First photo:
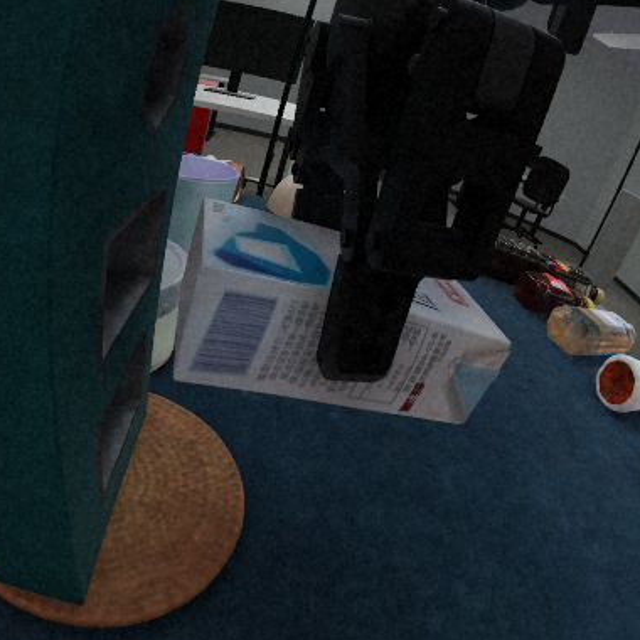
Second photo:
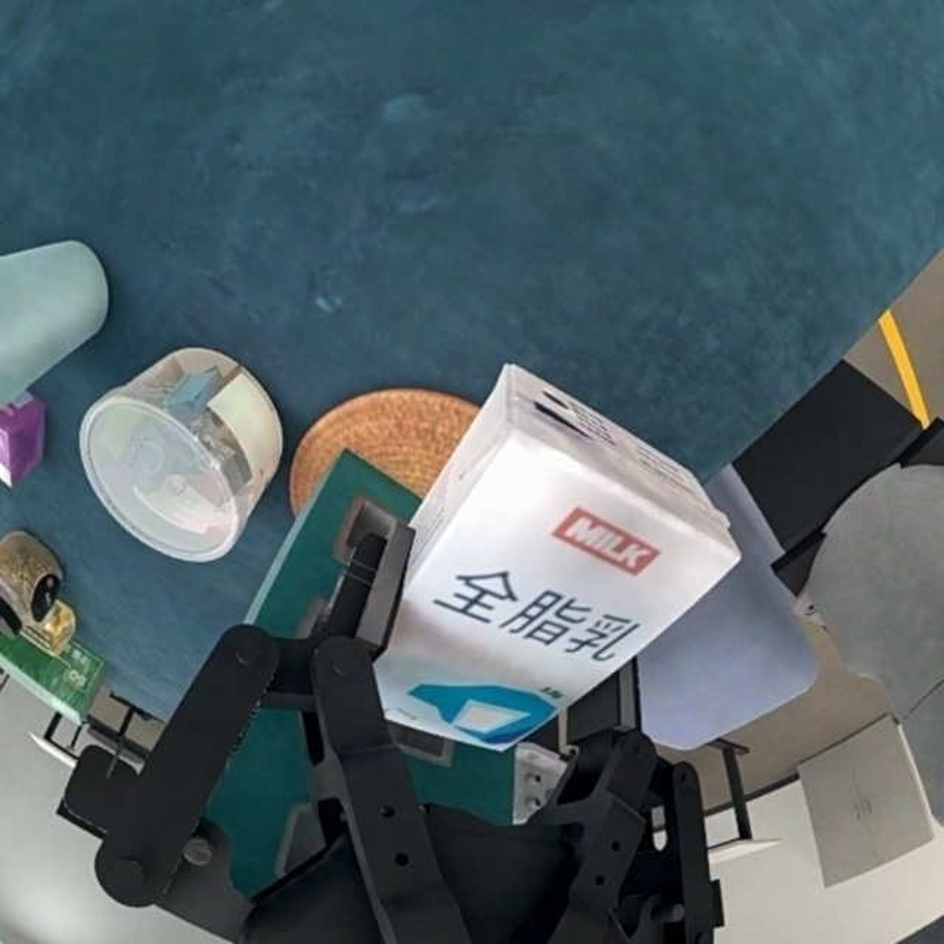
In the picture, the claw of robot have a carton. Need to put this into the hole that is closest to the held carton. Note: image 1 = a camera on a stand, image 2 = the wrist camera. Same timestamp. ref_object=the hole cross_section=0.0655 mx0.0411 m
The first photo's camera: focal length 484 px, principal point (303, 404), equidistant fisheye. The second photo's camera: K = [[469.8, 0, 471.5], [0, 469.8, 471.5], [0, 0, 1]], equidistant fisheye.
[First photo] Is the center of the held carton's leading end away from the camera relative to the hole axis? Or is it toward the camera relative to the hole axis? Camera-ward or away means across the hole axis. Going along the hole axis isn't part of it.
toward
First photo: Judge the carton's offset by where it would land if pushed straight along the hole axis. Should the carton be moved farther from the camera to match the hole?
Yes
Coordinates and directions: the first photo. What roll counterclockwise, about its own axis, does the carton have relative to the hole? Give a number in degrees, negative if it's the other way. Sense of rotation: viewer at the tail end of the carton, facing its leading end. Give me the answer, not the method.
-1
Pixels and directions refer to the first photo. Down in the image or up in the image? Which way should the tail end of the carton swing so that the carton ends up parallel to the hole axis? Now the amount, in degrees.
1 degree down
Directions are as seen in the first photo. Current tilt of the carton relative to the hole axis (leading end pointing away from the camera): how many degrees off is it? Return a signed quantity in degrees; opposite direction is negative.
-11
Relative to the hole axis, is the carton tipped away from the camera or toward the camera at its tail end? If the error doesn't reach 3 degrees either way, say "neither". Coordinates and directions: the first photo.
away
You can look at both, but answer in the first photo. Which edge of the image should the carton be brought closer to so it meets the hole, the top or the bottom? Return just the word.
top
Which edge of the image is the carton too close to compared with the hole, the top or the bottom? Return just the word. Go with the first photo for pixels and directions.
bottom
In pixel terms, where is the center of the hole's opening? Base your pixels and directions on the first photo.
(135, 263)
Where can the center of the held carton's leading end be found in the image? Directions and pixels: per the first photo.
(187, 277)
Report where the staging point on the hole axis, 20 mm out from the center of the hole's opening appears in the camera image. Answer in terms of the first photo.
(189, 274)
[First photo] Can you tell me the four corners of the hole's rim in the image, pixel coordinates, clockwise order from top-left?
(109, 241), (166, 187), (153, 277), (101, 361)
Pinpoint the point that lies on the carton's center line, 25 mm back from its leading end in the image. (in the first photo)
(259, 291)
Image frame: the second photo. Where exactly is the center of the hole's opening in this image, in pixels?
(380, 684)
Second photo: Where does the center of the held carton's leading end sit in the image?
(427, 682)
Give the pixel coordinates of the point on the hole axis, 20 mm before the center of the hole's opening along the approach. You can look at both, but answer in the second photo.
(408, 667)
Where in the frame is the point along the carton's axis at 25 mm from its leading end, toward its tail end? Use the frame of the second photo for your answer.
(460, 648)
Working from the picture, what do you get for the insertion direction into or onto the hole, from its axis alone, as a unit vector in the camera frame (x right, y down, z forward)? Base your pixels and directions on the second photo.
[-0.63, 0.62, 0.48]
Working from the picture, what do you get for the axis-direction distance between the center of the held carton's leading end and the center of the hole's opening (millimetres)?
20.7
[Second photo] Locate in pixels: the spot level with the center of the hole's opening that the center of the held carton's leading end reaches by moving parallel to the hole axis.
(397, 699)
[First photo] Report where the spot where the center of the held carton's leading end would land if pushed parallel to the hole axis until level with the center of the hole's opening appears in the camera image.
(129, 265)
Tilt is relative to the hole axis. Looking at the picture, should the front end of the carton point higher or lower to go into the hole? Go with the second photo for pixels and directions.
higher
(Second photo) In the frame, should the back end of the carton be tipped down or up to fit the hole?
down
